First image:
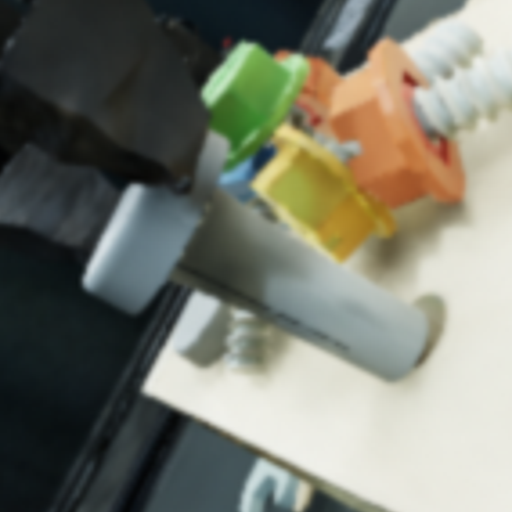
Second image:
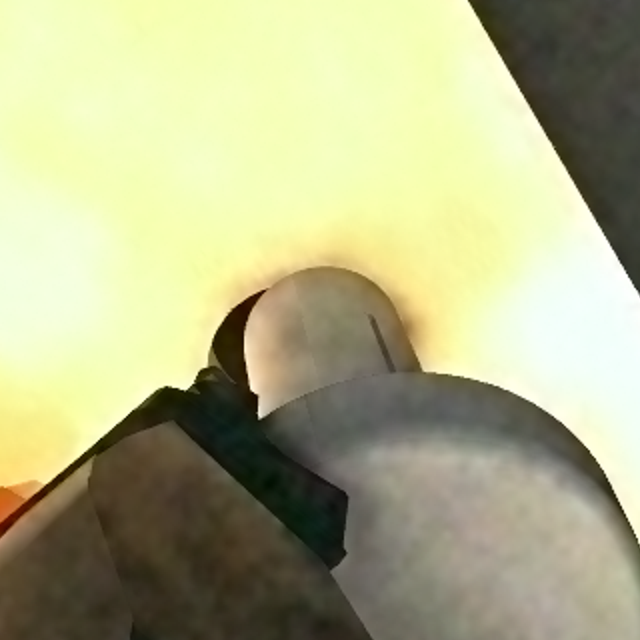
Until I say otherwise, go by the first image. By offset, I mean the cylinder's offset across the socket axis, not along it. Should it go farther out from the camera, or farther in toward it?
Farther out from the camera, 2.7 mm.
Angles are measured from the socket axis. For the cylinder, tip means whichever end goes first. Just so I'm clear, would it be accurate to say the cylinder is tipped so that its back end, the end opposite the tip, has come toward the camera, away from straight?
No
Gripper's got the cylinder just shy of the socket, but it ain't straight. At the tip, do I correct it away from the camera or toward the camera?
Away
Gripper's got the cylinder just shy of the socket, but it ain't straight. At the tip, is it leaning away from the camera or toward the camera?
Toward
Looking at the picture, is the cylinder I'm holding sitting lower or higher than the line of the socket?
lower
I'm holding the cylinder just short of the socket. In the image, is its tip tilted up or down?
Up
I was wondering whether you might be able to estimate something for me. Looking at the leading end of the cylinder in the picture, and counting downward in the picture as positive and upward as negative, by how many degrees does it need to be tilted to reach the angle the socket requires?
+3°
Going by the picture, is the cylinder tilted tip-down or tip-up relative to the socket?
tip-up
